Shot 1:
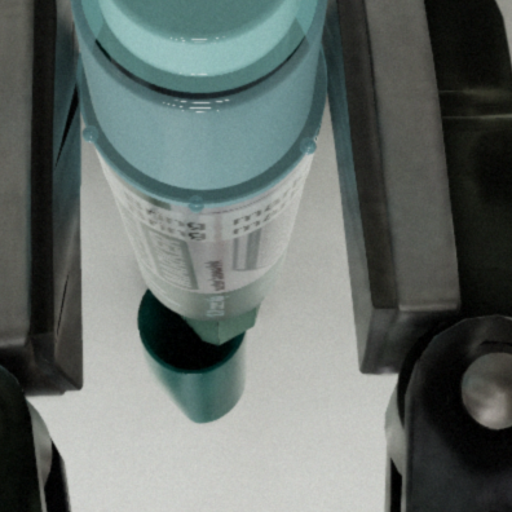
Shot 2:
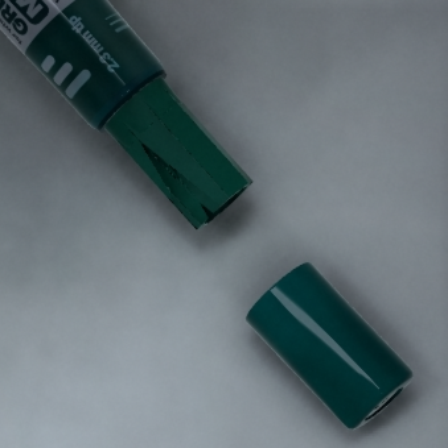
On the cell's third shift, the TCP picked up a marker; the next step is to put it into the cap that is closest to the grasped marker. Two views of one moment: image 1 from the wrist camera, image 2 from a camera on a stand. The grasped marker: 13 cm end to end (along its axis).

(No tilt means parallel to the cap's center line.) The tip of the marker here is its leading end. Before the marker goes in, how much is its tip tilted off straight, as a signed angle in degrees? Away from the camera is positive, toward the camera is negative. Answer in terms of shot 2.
+9°
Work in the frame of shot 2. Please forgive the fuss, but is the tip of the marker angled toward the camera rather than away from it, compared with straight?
No
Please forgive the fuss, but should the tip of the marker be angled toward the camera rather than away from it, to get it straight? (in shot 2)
Yes
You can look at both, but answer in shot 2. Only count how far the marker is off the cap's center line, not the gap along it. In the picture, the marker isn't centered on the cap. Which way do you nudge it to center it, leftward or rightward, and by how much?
Leftward, 4.0 mm
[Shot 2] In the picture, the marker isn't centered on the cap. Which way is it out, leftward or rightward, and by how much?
Rightward, 4.0 mm
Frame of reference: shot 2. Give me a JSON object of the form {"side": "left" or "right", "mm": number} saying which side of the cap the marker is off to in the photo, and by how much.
{"side": "right", "mm": 4.0}
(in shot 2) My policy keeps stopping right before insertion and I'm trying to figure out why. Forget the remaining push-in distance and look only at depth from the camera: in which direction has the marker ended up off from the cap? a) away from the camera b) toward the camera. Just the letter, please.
b
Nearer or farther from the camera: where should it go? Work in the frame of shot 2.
farther
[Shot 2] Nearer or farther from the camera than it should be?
nearer
